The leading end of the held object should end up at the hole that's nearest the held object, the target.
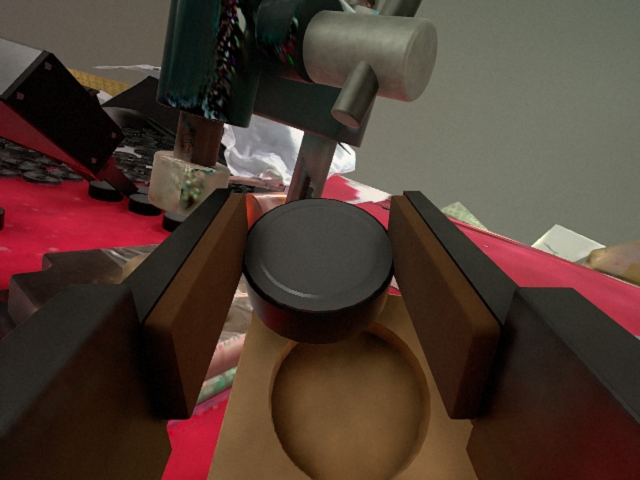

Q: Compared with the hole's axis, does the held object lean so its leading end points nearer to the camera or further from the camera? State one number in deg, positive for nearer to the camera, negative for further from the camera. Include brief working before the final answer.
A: If it were straight, the held object would be seen about 27° from end-on
It's seen about 35° from end-on
Its tail end leans 35 - 27 = 8° further from the camera, so its leading end points nearer to the camera
Answer: +8
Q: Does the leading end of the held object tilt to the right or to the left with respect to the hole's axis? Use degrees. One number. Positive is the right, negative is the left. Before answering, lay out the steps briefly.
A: Leading end at (317, 283)
10 mm back along its center line: (318, 258)
If it were straight, that would be at (318, 263)
The difference has a component of 1.8 px to the left
At about 4.33 px/mm, that's 1.8 / 4.33 = 0.4 mm
Its tail end leans asin(0.4 / 10) = 2° that way, so its leading end points to the right
Answer: +2
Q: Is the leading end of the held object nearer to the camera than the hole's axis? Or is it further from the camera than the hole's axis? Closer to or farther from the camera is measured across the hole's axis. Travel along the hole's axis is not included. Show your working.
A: Leading end at (317, 283), hole at (349, 391)
Gap along the axis ≈ 10.1 mm
Pushed straight in, it lands at (316, 300)
Its miss has a component of 81.5 px further from the camera
Scale that way ≈ 3.82 px/mm
Offset = 81.5 / 3.82 = 21.3 mm
Answer: further
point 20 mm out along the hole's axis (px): (360, 370)
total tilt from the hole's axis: 8°
